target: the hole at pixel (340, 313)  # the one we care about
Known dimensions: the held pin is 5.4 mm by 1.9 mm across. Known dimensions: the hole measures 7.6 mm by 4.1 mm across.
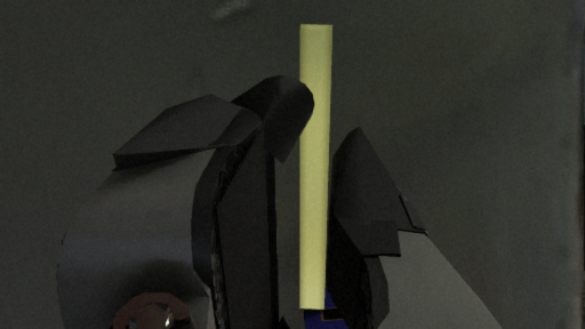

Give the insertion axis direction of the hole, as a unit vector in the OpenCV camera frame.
[0.05, 0.93, 0.37]
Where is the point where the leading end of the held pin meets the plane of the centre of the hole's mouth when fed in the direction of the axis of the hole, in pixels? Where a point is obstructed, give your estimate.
[312, 310]
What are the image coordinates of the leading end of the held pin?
[312, 305]
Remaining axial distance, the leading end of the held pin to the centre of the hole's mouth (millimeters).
1.1 mm
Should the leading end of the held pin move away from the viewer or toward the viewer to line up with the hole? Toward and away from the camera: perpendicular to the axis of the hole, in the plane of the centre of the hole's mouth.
toward
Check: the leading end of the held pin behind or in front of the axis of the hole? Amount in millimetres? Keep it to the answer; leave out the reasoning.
behind, 1.7 mm
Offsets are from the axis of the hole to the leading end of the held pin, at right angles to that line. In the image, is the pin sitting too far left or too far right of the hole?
Left
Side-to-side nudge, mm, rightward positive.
6.2 mm
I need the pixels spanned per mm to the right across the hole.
4.5
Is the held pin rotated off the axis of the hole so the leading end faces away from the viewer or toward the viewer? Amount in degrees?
away, 13°
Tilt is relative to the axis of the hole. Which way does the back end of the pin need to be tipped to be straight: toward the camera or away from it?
The back end needs to be tipped away from the camera.
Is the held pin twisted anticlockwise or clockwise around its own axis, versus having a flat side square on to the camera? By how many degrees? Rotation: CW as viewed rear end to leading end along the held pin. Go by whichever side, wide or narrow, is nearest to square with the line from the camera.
clockwise, 1°
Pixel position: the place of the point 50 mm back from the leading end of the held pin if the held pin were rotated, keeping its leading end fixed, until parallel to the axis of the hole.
[301, 88]
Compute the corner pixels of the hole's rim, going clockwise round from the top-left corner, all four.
[322, 309], [356, 307], [358, 317], [323, 319]
